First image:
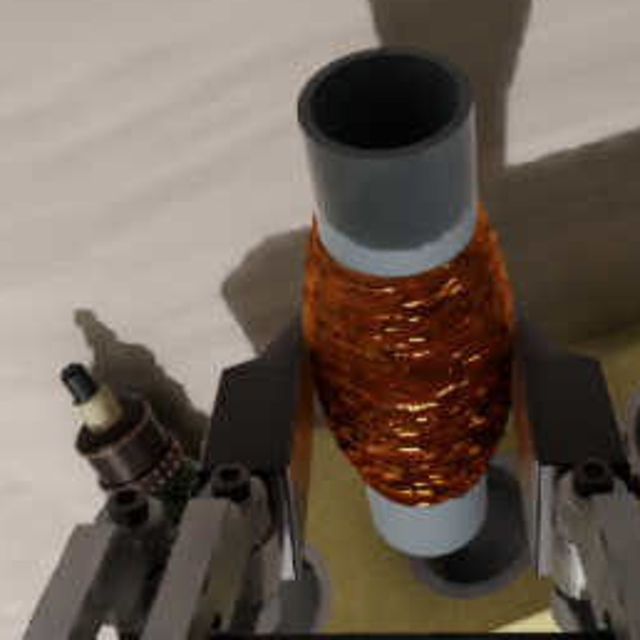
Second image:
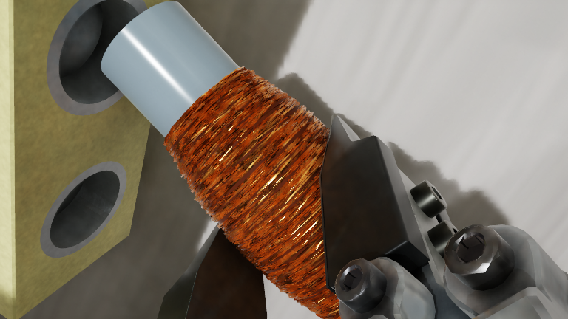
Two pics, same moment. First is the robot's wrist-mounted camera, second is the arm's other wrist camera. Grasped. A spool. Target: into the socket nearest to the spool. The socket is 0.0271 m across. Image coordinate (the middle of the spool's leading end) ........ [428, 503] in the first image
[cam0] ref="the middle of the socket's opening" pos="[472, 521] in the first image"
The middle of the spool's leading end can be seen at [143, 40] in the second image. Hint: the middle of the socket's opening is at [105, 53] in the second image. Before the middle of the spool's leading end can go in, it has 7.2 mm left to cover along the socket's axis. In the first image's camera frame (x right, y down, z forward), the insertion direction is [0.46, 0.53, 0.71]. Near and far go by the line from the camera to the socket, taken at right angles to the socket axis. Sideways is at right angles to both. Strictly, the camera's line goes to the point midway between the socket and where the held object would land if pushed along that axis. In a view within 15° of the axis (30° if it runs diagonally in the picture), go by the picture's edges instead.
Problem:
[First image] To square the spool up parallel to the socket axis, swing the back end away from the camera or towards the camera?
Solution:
Away
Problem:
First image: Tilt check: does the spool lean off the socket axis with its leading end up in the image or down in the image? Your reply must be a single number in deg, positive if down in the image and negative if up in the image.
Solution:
20
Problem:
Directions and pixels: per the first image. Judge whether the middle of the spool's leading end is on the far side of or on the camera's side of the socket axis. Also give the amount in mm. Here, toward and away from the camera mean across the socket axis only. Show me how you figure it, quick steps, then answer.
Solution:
The first image: leading end at [428, 503], socket at [472, 521]
The second image: leading end at [143, 40], socket at [105, 53]
Let g be the gap along the axis, d the offset away from the first image's camera, and s the offset downward in the first image
s ≈ 3.4 mm
In the first image it looks 9.3 mm out along the axis: 0.53 g + 0.85 d - 0.01 s = 9.3
In the second image it looks 5.9 mm out along the axis: 0.8 g + 0.31 d - 0.52 s = 5.9
Solving: g = 7.0 mm, d = 6.6 mm
=> 6.6 mm to the far side
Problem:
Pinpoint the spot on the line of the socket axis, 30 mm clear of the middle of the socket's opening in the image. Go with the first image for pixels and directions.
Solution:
[411, 464]
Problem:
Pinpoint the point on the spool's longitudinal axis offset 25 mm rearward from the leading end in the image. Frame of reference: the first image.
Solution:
[421, 436]
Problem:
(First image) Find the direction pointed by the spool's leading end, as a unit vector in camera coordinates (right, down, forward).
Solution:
[0.09, 0.67, 0.74]
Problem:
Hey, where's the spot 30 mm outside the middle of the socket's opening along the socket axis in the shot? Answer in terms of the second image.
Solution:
[207, 108]
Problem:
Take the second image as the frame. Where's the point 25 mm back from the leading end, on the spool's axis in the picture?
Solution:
[215, 115]
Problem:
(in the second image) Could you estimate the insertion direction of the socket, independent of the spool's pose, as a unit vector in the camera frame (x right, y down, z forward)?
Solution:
[-0.86, -0.47, 0.19]
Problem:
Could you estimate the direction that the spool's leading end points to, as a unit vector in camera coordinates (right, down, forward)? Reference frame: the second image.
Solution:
[-0.68, -0.73, -0.04]
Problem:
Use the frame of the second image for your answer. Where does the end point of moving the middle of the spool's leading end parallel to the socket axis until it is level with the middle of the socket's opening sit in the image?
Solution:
[120, 27]
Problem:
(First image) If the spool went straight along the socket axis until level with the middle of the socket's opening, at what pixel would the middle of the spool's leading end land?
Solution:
[442, 516]
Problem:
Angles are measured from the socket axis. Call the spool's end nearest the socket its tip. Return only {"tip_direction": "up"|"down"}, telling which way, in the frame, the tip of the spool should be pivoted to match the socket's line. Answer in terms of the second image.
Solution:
{"tip_direction": "down"}
